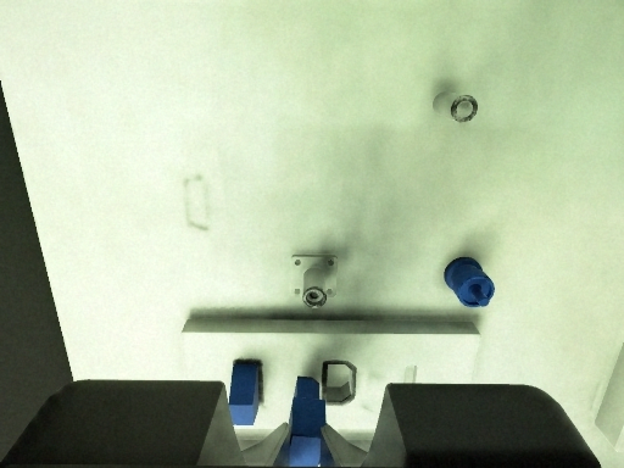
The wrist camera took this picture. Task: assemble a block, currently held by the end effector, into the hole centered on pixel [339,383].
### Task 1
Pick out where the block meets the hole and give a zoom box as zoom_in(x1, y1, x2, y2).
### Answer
zoom_in(230, 328, 370, 468)
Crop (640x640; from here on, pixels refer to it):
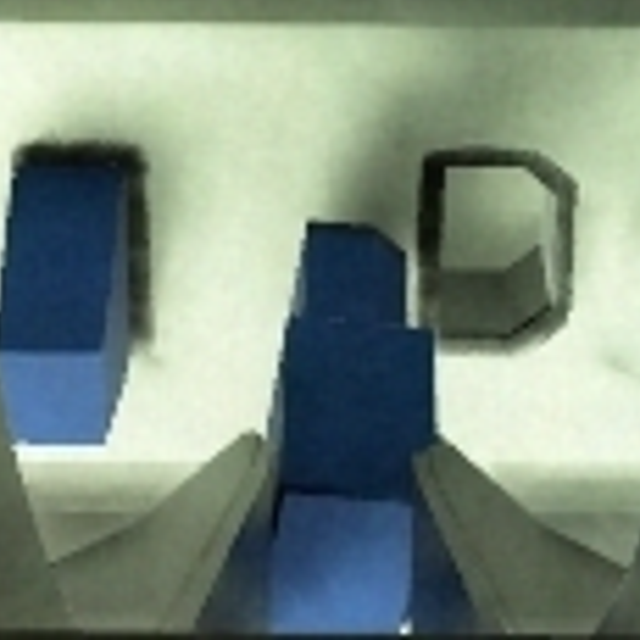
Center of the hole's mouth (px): (497, 254)
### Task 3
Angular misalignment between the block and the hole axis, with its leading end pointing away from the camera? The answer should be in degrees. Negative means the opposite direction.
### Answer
-10
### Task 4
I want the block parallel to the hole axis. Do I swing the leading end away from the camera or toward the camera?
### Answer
Away
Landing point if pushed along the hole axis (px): (345, 254)
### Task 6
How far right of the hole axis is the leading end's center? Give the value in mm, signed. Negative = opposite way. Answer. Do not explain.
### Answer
-13.5
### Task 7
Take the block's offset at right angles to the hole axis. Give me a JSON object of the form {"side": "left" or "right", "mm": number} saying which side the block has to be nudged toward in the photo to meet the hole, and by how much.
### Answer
{"side": "right", "mm": 13.5}
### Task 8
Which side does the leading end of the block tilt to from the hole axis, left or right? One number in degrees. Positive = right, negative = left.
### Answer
2
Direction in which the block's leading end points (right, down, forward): [0.00, -0.52, 0.85]
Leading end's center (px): (345, 294)
